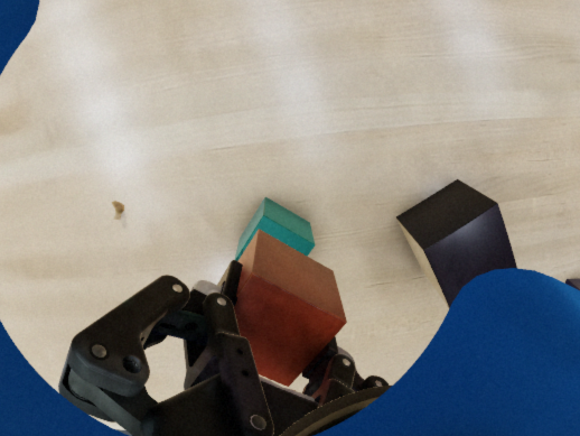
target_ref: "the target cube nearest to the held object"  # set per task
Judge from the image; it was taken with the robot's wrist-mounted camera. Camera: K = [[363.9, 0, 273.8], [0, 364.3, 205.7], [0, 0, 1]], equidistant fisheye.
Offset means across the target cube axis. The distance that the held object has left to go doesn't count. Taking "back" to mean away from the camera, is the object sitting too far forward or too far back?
too far forward
